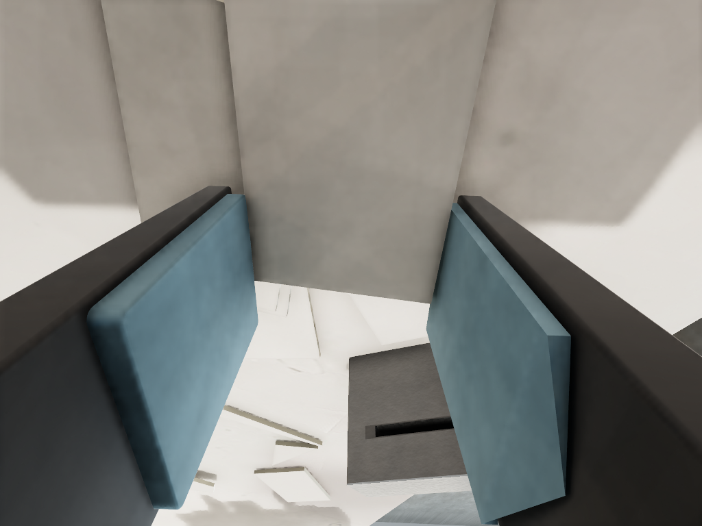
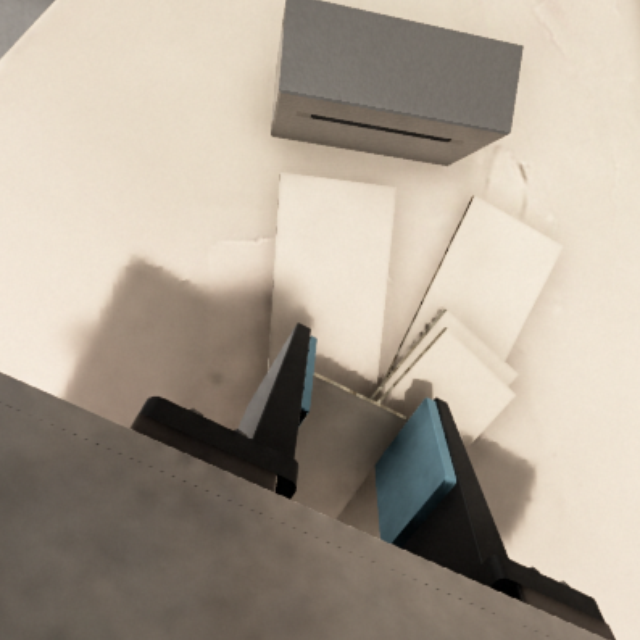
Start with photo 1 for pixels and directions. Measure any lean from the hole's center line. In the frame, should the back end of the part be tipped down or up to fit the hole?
down

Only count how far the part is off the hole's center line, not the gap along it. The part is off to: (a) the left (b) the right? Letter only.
a

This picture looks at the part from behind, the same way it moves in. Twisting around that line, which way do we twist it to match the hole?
Counterclockwise.

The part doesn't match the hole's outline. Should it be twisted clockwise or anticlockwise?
anticlockwise

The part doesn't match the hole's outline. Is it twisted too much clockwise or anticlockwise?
clockwise

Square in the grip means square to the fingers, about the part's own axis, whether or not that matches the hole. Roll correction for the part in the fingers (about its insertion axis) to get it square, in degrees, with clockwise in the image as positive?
-7.4°

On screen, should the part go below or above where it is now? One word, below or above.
below

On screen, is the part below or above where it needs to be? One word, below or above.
above

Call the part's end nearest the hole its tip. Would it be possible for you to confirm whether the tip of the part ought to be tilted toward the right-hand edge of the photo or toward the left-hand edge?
It ought to be tilted toward the right-hand edge.
